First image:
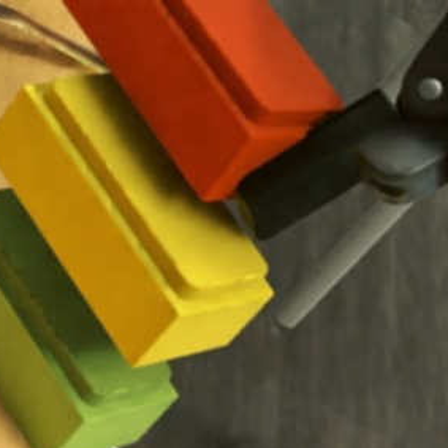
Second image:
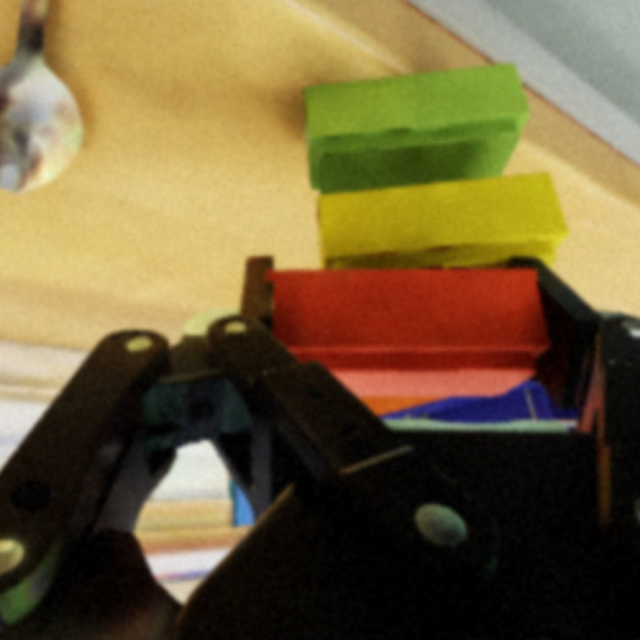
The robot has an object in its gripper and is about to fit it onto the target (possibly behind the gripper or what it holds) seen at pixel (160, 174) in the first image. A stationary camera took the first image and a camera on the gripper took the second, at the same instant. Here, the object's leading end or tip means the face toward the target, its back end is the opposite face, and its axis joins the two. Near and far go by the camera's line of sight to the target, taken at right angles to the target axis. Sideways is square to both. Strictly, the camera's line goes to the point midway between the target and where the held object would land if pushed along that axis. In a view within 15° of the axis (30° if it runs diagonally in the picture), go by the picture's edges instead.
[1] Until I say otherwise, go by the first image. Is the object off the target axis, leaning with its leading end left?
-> no

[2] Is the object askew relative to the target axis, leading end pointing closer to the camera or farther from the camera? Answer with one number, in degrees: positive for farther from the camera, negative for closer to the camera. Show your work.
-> Leading end at (177, 94)
20 mm back along its center line: (225, 25)
If it were straight, that would be at (227, 29)
The difference has a component of 1.9 px farther from the camera
At about 2.35 px/mm, that's 1.9 / 2.35 = 0.8 mm
Its back end leans asin(0.8 / 20) = 2° that way, so its leading end points closer to the camera
So: -2

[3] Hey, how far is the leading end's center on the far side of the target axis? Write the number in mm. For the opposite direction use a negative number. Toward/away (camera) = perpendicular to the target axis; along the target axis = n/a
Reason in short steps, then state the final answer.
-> The first image: leading end at (177, 94), target at (160, 174)
The second image: leading end at (388, 292), target at (439, 284)
Let g be the gap along the axis, d the offset away from the first image's camera, and s the offset to the right in the first image
s ≈ -8.2 mm
In the first image it looks 15.8 mm out along the axis: 0.83 g + 0.55 d + 0.01 s = 15.8
In the second image it looks -0.1 mm out along the axis: 0.94 g - 0.32 d - 0.08 s = -0.1
Solving: g = 6.0 mm, d = 19.9 mm
So: +19.9

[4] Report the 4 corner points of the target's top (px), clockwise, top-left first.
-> (46, 76), (131, 68), (275, 272), (193, 290)

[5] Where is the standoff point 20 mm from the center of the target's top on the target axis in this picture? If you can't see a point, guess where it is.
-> (212, 111)

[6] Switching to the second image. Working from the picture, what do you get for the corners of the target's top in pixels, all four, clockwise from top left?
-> (335, 276), (562, 255), (531, 291), (333, 309)

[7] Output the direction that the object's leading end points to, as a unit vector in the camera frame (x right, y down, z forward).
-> [0.00, -0.89, 0.45]

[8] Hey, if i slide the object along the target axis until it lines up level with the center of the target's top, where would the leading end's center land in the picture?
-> (385, 271)

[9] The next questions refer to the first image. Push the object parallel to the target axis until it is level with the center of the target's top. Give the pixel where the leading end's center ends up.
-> (163, 112)

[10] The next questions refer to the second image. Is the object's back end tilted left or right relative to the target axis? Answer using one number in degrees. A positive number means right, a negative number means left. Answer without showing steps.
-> -3

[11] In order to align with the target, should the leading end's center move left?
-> no

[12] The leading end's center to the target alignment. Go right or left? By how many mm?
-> right, 13.5 mm

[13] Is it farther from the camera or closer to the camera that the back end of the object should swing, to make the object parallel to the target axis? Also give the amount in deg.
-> farther, 1°
